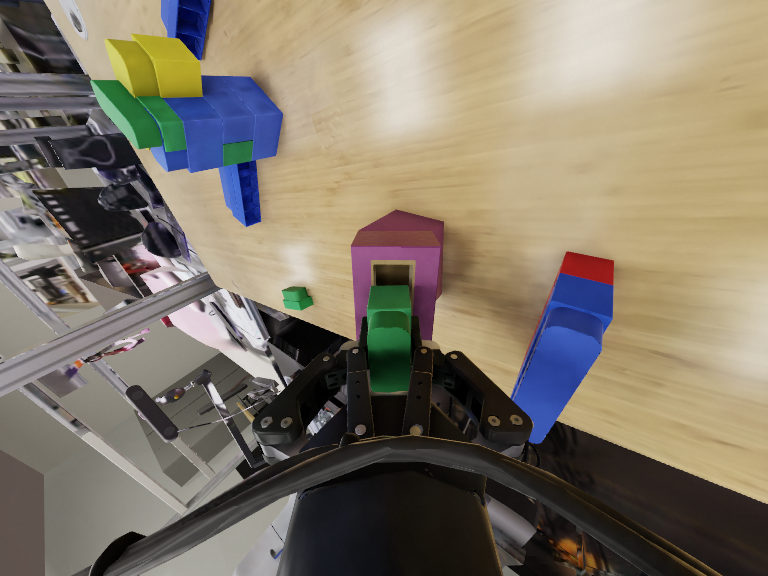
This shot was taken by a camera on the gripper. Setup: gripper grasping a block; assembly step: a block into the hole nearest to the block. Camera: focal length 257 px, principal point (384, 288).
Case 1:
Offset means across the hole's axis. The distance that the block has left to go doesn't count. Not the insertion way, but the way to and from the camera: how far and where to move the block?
17 mm closer to the camera
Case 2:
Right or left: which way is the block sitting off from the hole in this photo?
left
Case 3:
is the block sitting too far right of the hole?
no
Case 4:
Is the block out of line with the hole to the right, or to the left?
left
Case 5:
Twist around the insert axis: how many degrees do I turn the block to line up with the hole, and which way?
2°, clockwise
